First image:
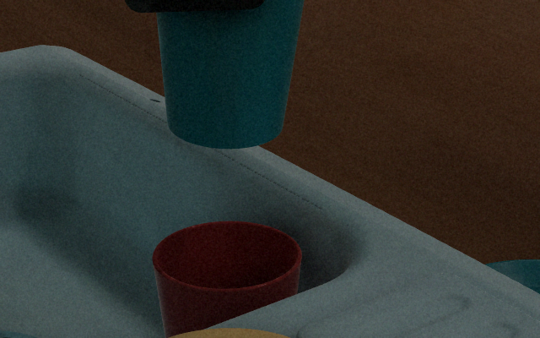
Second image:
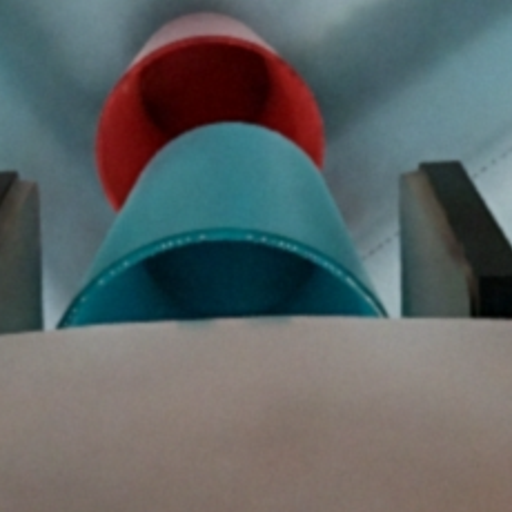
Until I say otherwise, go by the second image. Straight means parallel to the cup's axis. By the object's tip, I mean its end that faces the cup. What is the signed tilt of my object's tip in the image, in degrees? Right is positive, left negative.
3°

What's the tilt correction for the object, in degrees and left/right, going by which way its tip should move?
3° left

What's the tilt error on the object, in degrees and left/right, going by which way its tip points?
3° right

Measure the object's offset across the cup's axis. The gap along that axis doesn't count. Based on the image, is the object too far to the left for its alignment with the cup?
No

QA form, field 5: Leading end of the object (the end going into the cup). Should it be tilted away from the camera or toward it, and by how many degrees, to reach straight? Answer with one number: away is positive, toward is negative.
3°

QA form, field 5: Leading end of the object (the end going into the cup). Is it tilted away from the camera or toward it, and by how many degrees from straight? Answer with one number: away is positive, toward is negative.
-3°
